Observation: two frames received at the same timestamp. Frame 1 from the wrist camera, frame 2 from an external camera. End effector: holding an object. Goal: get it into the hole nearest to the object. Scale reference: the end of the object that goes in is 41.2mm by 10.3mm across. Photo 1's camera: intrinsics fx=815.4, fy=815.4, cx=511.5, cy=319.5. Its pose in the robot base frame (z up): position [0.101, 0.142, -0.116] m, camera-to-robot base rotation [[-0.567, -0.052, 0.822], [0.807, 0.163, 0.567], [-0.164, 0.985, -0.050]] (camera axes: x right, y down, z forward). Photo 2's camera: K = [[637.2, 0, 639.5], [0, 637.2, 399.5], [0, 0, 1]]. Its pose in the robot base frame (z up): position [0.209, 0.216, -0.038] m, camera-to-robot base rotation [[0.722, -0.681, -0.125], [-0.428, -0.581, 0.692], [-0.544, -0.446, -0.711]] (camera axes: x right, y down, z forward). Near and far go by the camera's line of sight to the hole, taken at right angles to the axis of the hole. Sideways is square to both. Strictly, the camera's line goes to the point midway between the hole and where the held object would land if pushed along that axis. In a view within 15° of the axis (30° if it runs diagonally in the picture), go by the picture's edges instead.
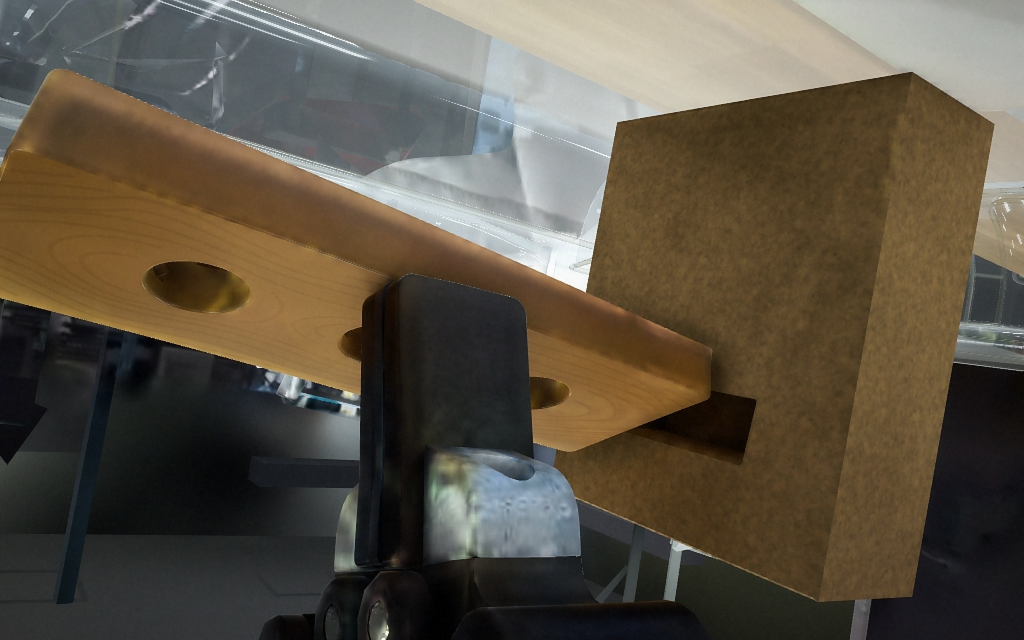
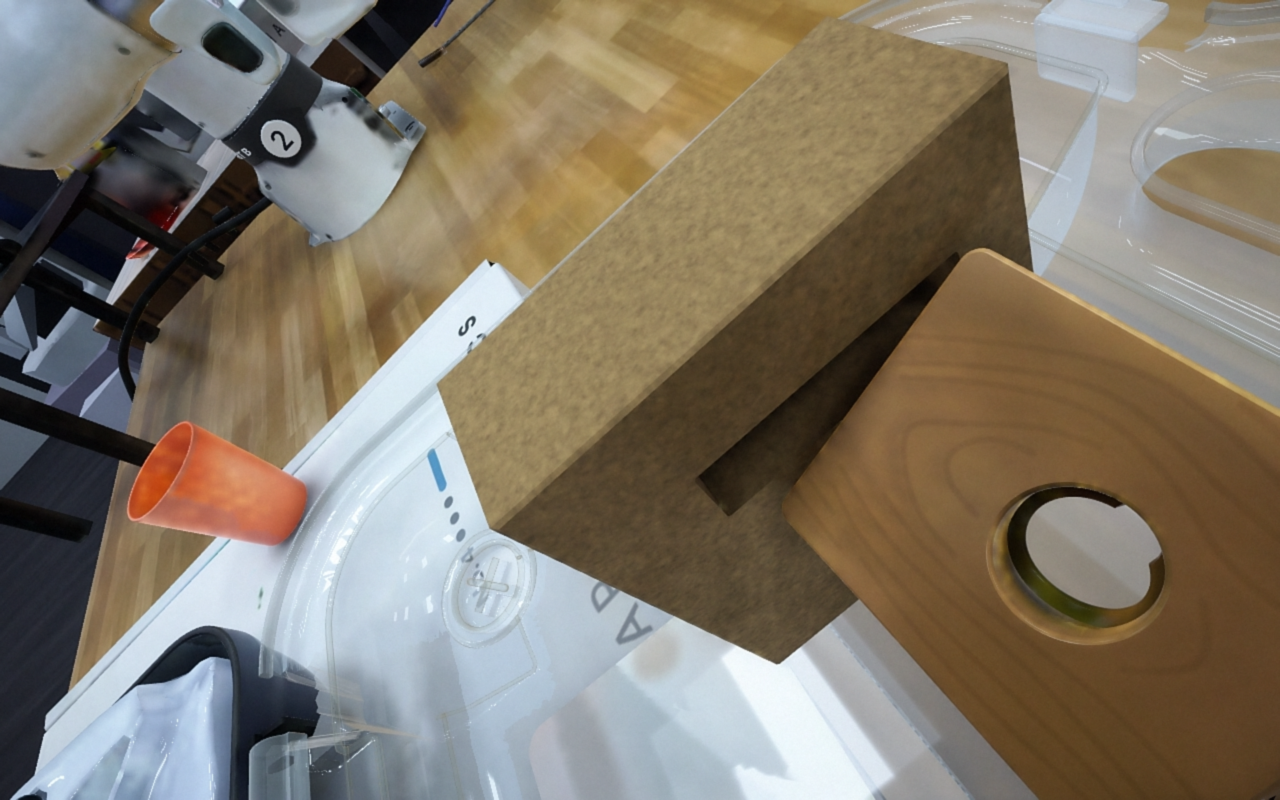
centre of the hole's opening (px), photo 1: [664, 411]
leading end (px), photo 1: [642, 406]
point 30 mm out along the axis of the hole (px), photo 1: [547, 395]
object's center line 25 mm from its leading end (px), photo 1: [546, 372]
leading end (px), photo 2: [870, 391]
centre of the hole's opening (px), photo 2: [834, 394]
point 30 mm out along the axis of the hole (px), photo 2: [1030, 570]
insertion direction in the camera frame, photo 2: [-0.43, -0.58, 0.69]
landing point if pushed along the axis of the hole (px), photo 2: [854, 377]
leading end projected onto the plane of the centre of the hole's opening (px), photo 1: [653, 407]
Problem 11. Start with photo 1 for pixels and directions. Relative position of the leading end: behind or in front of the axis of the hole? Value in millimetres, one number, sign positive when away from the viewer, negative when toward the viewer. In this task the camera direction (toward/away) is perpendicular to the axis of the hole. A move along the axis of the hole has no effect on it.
3.3
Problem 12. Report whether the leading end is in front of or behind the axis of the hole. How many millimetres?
3.3 mm behind
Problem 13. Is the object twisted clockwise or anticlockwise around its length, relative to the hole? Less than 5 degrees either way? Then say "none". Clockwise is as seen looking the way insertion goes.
anticlockwise
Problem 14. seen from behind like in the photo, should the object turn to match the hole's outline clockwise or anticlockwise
clockwise
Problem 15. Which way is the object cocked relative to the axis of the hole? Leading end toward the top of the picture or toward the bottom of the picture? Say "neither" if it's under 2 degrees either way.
down
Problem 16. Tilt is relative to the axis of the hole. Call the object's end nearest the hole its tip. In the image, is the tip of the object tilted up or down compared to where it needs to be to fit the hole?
down
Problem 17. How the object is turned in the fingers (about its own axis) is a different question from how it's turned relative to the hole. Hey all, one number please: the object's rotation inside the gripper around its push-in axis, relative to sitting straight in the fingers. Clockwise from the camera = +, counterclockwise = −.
-5.5°
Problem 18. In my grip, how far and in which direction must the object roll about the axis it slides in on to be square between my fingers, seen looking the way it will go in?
5.5° clockwise
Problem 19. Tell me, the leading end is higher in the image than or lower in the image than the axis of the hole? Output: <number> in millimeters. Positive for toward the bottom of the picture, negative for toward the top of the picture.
-0.5
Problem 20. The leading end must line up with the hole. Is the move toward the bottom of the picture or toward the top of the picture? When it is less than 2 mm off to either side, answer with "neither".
neither
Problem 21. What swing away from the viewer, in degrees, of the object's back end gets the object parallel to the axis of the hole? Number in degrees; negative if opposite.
-2.3
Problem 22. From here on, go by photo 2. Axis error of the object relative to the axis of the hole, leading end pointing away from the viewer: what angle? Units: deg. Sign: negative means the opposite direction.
-8.7
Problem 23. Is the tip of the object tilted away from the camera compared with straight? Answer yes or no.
no
